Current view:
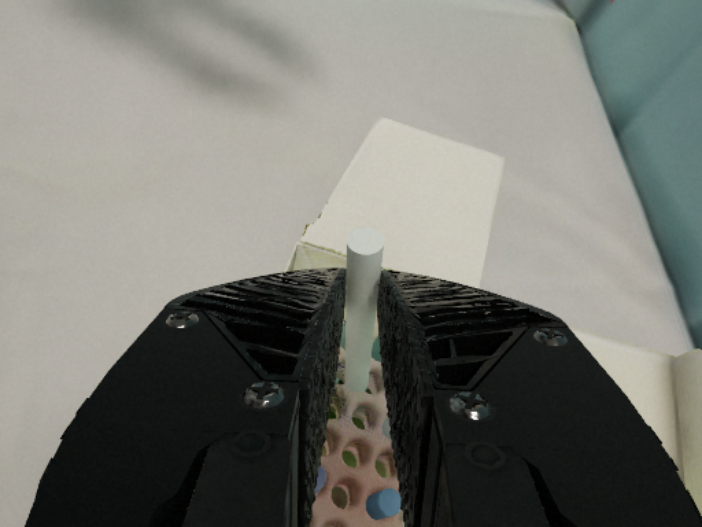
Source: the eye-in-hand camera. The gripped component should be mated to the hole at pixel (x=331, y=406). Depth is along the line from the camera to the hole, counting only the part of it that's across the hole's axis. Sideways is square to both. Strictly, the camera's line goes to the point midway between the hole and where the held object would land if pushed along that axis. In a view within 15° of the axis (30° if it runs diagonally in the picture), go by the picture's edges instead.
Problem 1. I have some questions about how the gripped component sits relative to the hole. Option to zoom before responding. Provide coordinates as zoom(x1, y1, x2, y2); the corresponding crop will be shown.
zoom(270, 340, 410, 480)
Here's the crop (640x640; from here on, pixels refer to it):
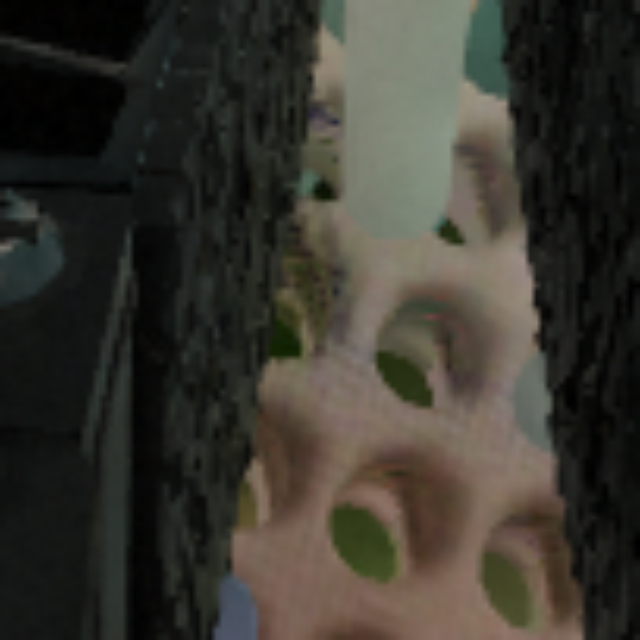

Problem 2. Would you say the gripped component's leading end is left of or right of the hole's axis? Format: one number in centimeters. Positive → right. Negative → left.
0.3

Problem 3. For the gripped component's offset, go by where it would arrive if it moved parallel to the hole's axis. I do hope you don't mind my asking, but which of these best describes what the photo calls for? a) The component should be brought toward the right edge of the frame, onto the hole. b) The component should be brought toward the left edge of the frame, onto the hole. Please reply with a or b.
b

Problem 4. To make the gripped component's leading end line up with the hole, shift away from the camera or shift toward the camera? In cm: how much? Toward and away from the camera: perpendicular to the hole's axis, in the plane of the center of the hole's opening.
0.5 cm toward

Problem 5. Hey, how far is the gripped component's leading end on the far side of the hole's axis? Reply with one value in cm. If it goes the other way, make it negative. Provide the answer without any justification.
0.5

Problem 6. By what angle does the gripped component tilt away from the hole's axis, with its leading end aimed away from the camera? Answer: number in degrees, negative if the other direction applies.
-5

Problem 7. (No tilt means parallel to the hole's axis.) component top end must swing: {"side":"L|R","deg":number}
{"side":"R","deg":12}
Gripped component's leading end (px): (395, 193)
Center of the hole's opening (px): (282, 304)
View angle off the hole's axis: 15°
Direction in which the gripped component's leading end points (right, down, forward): [-0.02, 0.65, 0.76]
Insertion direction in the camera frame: [-0.17, 0.50, 0.85]
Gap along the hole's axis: 2.2 cm
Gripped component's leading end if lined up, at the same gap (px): (321, 230)
